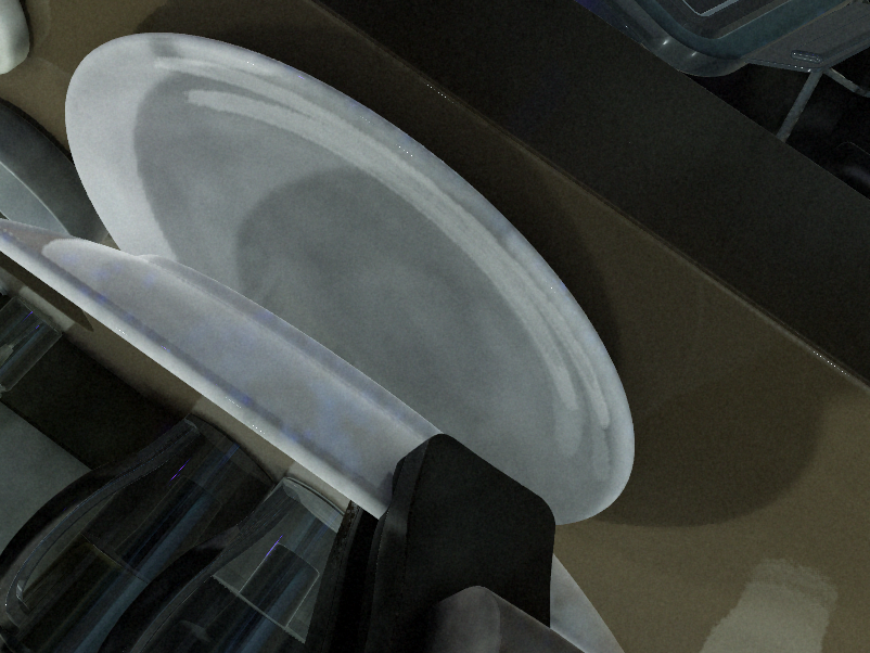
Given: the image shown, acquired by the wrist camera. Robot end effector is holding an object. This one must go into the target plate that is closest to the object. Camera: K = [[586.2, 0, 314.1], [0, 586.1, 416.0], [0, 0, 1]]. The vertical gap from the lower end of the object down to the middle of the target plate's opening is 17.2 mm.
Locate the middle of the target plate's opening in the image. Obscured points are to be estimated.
(315, 347)
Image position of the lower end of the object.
(337, 404)
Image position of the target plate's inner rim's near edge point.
(417, 175)
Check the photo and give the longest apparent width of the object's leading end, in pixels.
496 px
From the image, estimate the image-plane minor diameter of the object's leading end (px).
62 px
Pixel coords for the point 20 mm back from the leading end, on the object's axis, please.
(298, 459)
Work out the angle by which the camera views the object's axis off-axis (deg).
83 degrees
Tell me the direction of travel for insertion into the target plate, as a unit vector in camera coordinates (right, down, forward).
[0.58, -0.77, 0.27]
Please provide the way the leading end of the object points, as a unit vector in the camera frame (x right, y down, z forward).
[0.58, -0.81, 0.08]
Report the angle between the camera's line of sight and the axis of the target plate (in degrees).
69 degrees
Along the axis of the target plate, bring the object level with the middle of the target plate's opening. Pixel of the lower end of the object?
(368, 361)
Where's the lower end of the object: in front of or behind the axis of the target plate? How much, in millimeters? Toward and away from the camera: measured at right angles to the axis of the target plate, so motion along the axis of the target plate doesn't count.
In front, 17.9 mm
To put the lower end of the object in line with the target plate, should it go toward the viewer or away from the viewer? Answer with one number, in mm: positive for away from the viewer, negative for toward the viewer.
+17.9
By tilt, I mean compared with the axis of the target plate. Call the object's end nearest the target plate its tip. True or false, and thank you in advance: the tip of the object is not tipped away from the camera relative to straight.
True
